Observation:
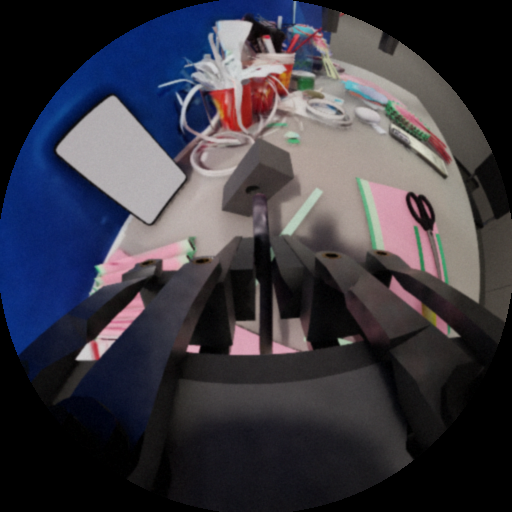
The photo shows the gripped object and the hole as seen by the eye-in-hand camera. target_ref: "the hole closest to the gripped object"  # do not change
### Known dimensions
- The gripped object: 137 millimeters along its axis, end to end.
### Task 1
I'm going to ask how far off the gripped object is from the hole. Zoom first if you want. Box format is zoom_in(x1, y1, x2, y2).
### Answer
zoom_in(190, 150, 290, 250)
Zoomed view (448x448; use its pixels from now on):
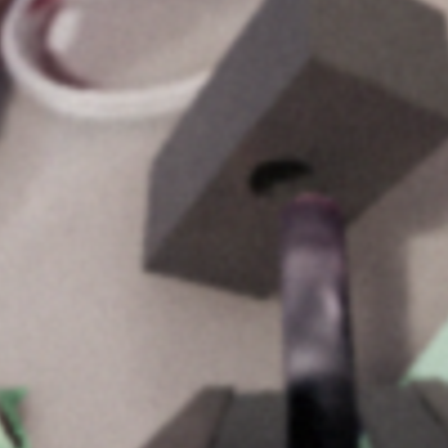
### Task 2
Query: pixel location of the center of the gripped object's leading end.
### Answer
(311, 207)
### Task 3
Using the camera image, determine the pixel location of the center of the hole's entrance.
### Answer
(283, 181)
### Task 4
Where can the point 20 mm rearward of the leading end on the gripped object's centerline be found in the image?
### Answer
(315, 307)
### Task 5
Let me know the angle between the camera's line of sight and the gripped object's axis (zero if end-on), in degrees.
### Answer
53.0
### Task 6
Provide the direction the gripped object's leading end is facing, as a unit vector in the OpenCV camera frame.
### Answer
[-0.03, -0.95, 0.31]
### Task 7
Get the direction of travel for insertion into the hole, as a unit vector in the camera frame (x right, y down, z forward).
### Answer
[-0.02, -0.96, 0.29]
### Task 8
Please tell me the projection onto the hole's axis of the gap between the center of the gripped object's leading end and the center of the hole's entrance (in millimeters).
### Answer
8.1
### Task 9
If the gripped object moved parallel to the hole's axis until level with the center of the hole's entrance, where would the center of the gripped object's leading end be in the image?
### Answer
(309, 171)
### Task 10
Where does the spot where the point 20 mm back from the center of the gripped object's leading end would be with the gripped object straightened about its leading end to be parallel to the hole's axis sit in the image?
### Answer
(314, 308)
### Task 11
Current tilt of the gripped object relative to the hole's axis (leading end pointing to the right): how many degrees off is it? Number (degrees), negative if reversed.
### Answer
-0.5
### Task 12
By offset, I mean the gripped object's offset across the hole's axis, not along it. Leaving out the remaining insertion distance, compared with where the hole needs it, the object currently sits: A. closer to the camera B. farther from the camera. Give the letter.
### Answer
A
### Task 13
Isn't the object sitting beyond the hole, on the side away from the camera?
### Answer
No
